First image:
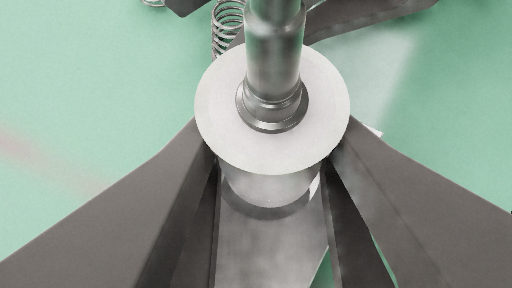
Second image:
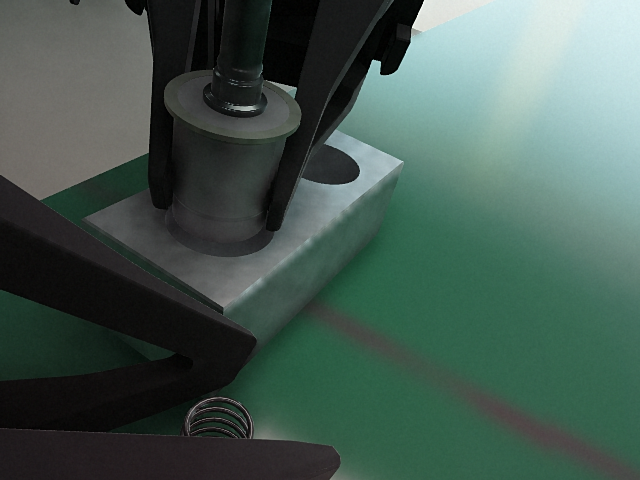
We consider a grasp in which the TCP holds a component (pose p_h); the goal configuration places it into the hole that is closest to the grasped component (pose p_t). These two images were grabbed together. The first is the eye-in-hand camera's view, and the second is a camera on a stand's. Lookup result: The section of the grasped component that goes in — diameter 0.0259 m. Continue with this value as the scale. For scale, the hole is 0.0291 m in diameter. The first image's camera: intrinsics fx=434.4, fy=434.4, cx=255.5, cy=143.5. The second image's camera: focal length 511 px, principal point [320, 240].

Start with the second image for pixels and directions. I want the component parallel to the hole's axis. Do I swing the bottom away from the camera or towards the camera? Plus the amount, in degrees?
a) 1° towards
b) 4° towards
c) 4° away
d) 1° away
b
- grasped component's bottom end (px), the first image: [269, 163]
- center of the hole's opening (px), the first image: [266, 167]
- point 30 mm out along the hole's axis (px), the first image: [269, 124]
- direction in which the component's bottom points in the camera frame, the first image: [0.02, 0.41, 0.91]
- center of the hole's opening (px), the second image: [221, 221]
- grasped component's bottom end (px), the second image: [219, 212]
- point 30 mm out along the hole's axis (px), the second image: [235, 120]
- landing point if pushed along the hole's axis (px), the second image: [218, 221]
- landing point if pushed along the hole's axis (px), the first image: [269, 166]
